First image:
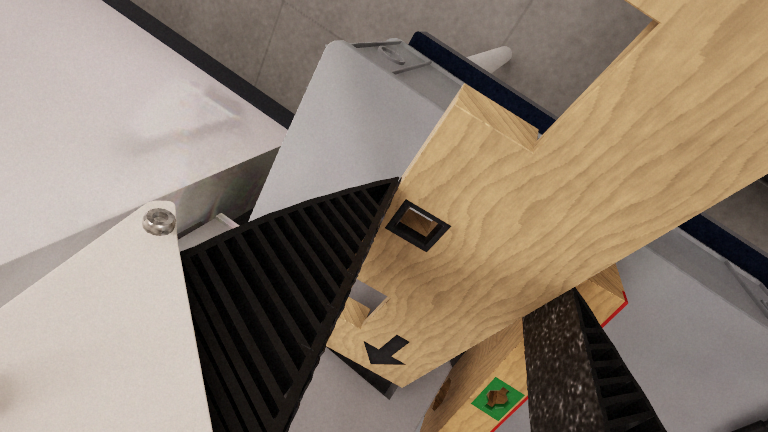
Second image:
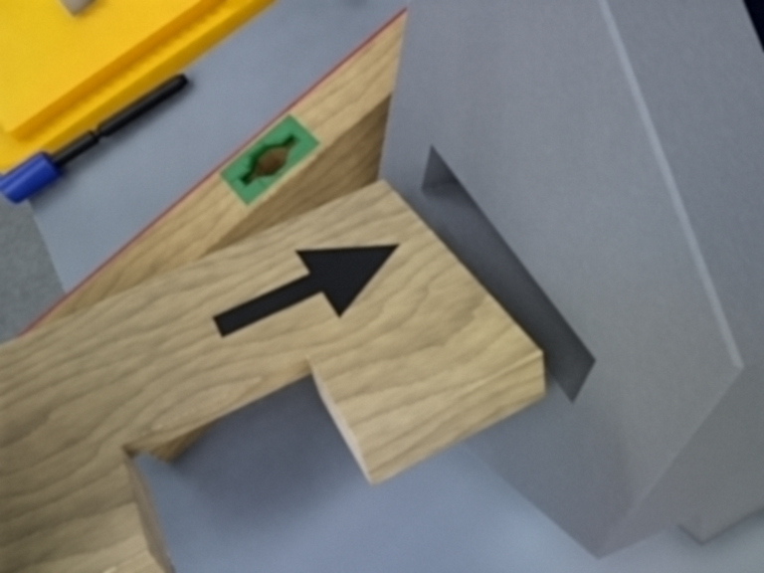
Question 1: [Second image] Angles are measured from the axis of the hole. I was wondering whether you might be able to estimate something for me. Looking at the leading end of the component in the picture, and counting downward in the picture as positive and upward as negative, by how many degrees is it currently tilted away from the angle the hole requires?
-11°
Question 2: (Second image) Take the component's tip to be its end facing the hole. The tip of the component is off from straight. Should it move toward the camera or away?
away
